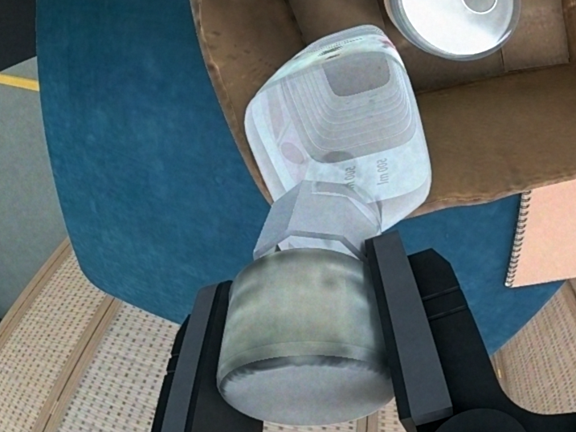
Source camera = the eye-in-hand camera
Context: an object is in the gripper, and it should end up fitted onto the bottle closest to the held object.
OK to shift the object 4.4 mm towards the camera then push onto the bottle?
No. Swing the object's back end 8 degrees left, pivoting on its leading end. Then make that move, and push it straight on.
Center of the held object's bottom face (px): (307, 305)
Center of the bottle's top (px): (313, 278)
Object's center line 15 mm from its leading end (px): (308, 369)
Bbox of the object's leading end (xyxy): [229, 246, 385, 346]
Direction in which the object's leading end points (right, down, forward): [-0.05, -0.59, 0.80]
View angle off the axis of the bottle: 48 degrees
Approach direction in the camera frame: [0.10, -0.59, 0.80]
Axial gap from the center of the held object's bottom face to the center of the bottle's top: 3.7 mm
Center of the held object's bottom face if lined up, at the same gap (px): (310, 291)
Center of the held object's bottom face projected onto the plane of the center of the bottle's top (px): (310, 291)
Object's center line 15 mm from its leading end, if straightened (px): (296, 368)
